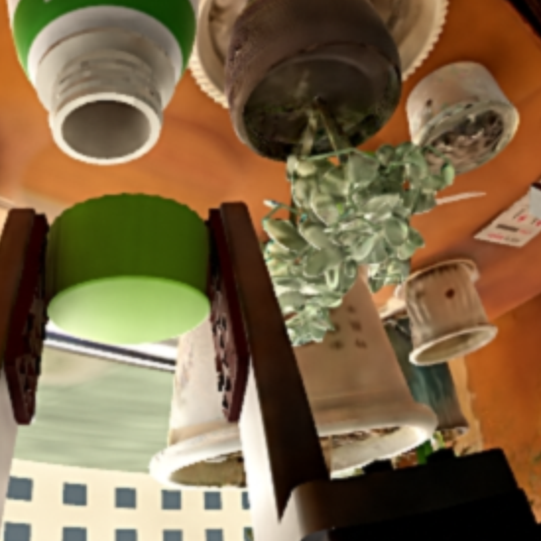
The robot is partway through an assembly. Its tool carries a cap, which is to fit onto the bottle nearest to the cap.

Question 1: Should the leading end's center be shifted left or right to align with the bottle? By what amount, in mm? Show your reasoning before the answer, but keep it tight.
Leading end at (127, 240), bottle at (106, 131)
Gap along the axis ≈ 29.9 mm
Pushed straight on, it lands at (123, 125)
Its miss has a component of 17.3 px right
Scale that way ≈ 4.41 px/mm
Offset = 17.3 / 4.41 = 3.9 mm
Answer: left, 3.9 mm
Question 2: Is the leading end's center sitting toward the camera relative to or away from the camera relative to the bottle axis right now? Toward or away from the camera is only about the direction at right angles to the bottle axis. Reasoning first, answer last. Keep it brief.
Leading end at (127, 240), bottle at (106, 131)
Gap along the axis ≈ 29.9 mm
Pushed straight on, it lands at (123, 125)
Its miss has a component of 5.0 px toward the camera
Scale that way ≈ 2.91 px/mm
Offset = 5.0 / 2.91 = 1.7 mm
Answer: toward
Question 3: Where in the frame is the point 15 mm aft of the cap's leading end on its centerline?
(128, 309)
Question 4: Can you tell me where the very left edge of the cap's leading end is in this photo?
(47, 241)
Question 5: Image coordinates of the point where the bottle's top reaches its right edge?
(160, 129)
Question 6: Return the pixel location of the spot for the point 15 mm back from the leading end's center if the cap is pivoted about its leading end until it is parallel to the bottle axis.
(129, 309)
